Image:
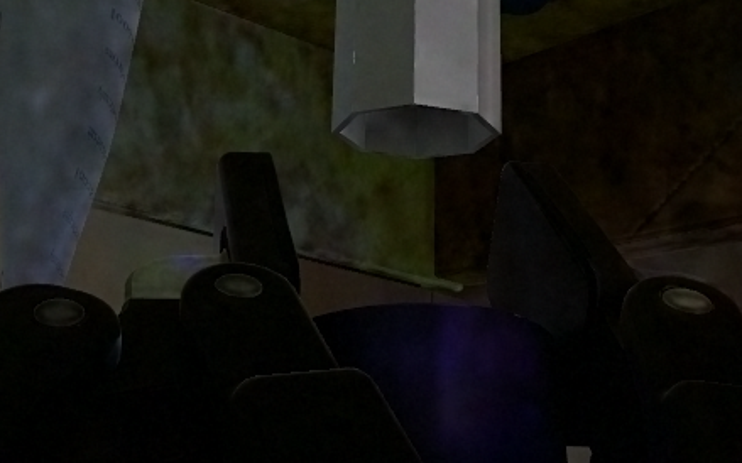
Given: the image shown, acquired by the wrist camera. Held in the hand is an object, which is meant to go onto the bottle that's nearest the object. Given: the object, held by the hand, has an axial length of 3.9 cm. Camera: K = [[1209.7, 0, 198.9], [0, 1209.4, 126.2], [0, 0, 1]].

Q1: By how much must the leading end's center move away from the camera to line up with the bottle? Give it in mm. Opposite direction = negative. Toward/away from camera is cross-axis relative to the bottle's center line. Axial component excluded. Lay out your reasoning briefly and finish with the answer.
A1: Leading end at [408, 349], bottle at [415, 133]
Gap along the axis ≈ 32.9 mm
Pushed straight on, it lands at [412, 102]
Its miss has a component of 30.4 px nearer to the camera
Scale that way ≈ 2.49 px/mm
Offset = 30.4 / 2.49 = 12.2 mm
Answer: 12.2

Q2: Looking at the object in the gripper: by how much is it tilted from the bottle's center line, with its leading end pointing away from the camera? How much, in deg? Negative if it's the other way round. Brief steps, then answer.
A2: If it were straight, the object would be seen about 81° from end-on
It's seen about 72° from end-on
Its rear end leans 81 - 72 = 9° nearer to the camera, so its leading end points further from the camera
Answer: 9

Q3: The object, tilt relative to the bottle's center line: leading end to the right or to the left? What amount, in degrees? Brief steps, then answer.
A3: Leading end at [408, 349]
10 mm back along its center line: [413, 429]
If it were straight, that would be at [407, 431]
The difference has a component of 6.3 px to the right
At about 8.37 px/mm, that's 6.3 / 8.37 = 0.8 mm
Its rear end leans asin(0.8 / 10) = 5° that way, so its leading end points to the left
Answer: Left, 5°

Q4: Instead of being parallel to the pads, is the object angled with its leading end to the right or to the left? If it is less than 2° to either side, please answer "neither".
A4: neither

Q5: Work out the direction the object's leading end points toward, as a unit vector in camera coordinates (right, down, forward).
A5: [0.02, -0.88, 0.47]

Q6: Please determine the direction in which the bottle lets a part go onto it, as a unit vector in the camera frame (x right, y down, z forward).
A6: [0.07, -0.94, 0.33]
